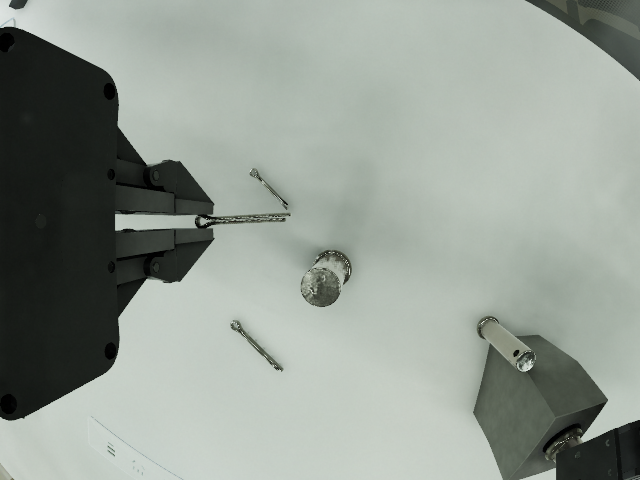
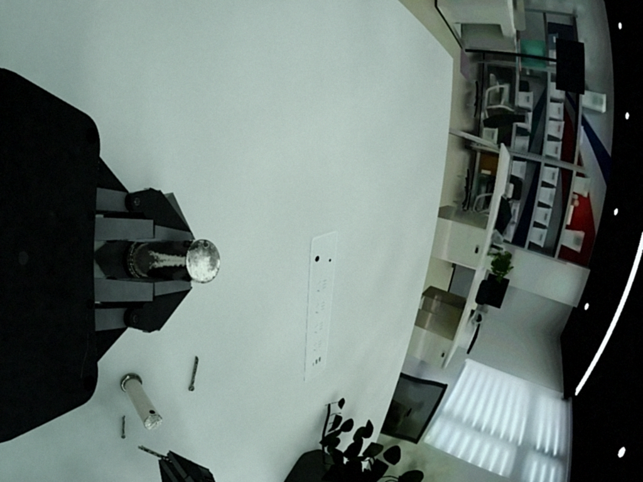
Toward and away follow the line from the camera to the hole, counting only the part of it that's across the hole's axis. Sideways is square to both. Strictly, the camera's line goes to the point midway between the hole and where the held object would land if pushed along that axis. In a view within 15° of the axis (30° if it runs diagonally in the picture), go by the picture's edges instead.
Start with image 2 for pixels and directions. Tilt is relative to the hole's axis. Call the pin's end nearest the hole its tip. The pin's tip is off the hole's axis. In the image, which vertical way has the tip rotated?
Down
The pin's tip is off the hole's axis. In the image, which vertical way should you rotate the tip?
Up
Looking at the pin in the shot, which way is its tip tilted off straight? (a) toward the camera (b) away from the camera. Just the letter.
b
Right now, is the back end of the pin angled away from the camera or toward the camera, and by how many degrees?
Toward the camera, 3.9 degrees
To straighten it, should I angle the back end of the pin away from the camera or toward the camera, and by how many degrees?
Away from the camera, 3.9 degrees
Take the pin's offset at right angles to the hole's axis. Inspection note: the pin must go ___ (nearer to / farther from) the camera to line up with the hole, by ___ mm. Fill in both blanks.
Nearer to, 1.0 mm
